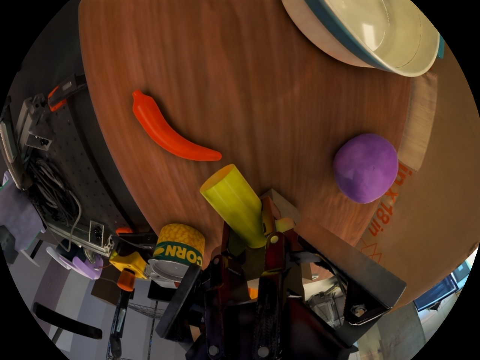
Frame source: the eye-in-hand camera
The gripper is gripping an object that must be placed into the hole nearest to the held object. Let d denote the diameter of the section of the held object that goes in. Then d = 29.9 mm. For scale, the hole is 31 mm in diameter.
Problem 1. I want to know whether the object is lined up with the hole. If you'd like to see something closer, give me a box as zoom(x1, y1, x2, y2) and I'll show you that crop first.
zoom(180, 140, 340, 300)
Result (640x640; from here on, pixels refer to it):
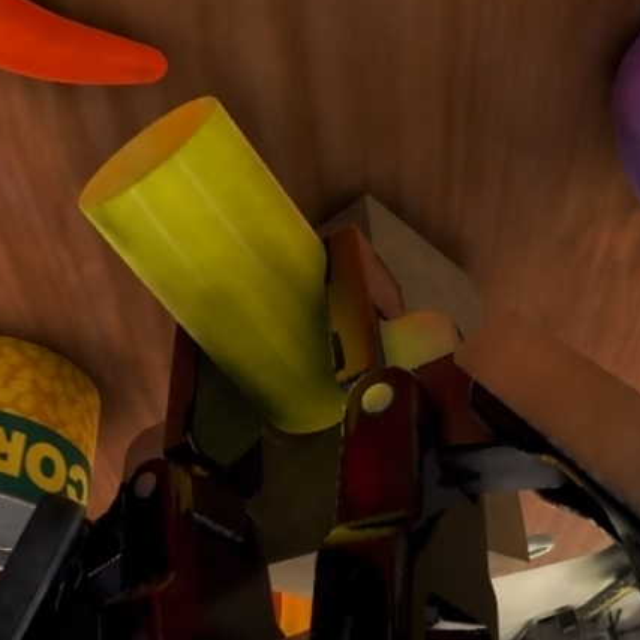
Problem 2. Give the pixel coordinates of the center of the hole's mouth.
[305, 380]
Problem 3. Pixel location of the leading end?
[327, 375]
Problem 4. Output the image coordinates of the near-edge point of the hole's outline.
[346, 403]
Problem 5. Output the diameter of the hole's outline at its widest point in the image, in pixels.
138 px
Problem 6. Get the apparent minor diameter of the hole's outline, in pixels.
87 px
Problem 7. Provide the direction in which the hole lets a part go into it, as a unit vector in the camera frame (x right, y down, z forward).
[0.73, 0.54, 0.41]
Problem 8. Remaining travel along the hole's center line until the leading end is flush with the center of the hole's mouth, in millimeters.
5.4 mm
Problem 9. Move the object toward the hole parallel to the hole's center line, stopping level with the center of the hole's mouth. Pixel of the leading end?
[344, 384]
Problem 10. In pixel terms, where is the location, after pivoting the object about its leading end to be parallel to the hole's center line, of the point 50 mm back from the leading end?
[126, 258]
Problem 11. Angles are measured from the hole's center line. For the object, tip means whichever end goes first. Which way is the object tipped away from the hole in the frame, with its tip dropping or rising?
dropping
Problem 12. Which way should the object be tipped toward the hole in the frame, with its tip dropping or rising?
rising
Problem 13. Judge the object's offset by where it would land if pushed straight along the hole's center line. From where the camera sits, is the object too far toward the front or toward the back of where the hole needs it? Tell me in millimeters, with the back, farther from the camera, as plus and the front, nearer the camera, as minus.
-12.1 mm
